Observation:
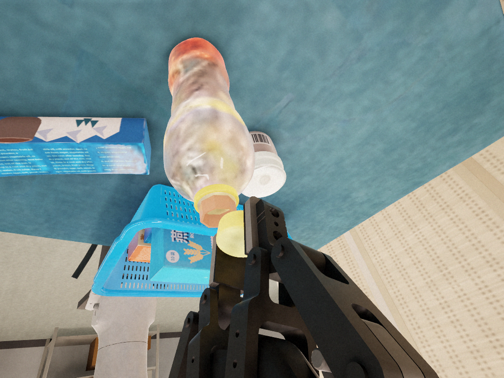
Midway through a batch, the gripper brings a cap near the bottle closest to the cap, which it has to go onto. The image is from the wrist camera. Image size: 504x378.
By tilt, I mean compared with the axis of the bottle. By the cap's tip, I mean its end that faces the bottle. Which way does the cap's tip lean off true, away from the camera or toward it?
Away
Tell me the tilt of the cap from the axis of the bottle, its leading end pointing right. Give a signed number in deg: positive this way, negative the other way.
13
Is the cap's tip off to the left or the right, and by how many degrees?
The right, 13°
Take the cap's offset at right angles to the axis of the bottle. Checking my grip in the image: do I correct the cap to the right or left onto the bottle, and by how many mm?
Left, 13.6 mm
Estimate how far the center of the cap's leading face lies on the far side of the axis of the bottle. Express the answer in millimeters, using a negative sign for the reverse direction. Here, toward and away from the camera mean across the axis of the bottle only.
-0.3
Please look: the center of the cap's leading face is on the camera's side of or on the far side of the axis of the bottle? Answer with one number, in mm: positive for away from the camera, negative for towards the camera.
-0.3
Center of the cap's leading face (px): [242, 225]
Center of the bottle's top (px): [219, 218]
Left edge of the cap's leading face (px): [219, 226]
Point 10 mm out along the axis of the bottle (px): [221, 231]
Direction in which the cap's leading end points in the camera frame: [0.04, -0.65, 0.76]
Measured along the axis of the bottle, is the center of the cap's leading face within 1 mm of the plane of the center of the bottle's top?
No
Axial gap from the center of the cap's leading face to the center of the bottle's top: 9.1 mm
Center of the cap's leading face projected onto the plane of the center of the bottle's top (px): [239, 213]
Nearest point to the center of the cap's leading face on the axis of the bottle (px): [220, 230]
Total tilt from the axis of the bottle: 17 deg
